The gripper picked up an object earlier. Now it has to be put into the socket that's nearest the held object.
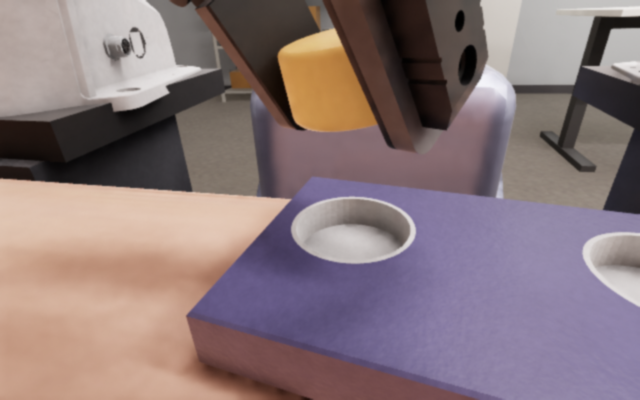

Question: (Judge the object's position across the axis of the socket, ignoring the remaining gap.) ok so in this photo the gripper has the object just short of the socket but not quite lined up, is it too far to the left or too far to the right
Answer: too far to the right
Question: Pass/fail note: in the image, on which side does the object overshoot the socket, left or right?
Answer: Right
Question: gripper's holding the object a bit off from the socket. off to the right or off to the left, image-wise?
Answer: to the right
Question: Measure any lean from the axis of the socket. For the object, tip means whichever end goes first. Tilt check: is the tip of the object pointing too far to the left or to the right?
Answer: right
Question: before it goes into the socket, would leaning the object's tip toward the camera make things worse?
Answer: no
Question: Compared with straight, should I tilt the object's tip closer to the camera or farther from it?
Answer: Closer to the camera.
